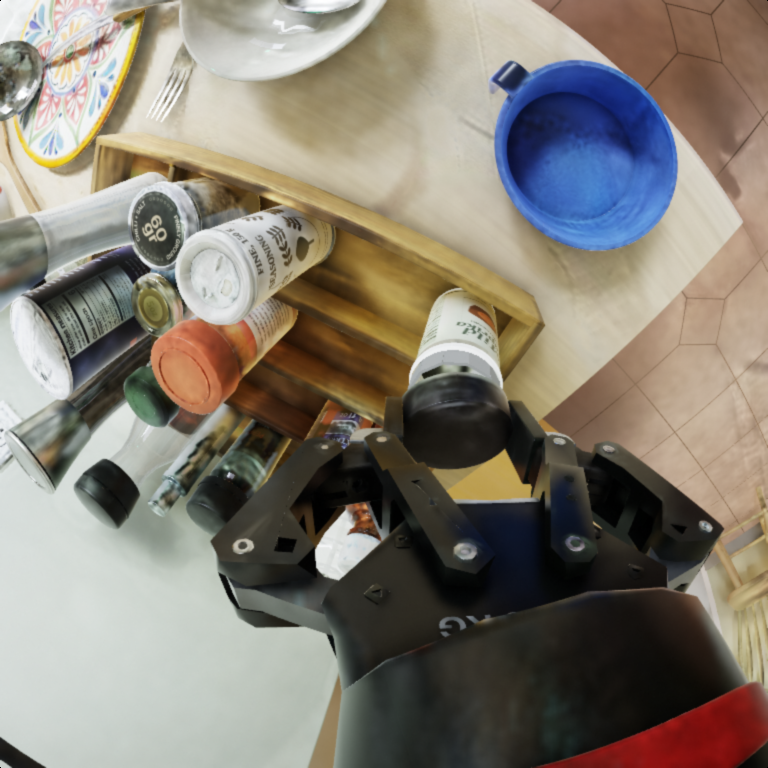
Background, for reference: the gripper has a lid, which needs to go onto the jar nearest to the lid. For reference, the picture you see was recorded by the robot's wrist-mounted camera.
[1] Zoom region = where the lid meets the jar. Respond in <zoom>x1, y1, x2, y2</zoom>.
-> <zoom>340, 320, 530, 510</zoom>
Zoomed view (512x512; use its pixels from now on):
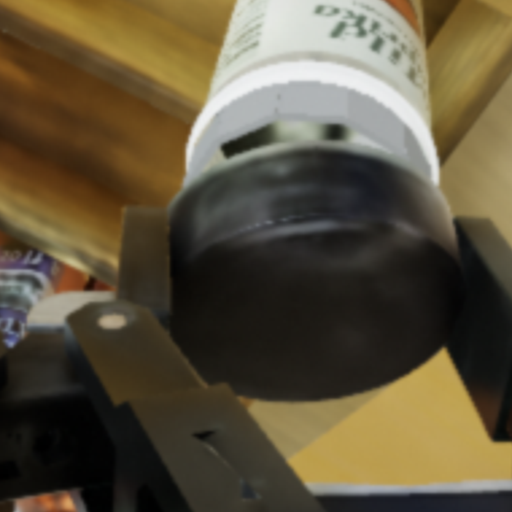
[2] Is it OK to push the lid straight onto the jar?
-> Not yet. Swing the lid's back end 10° left and 12° towards the camera, pivoting on its leading end. Then guide it straight on.
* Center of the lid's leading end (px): (304, 247)
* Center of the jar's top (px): (305, 223)
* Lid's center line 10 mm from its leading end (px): (309, 293)
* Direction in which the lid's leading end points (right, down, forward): [0.04, -0.71, 0.70]
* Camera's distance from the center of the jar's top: 17.9 cm
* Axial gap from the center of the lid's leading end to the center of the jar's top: 7.5 mm
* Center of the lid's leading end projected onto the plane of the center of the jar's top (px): (307, 222)
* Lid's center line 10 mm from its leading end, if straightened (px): (299, 284)
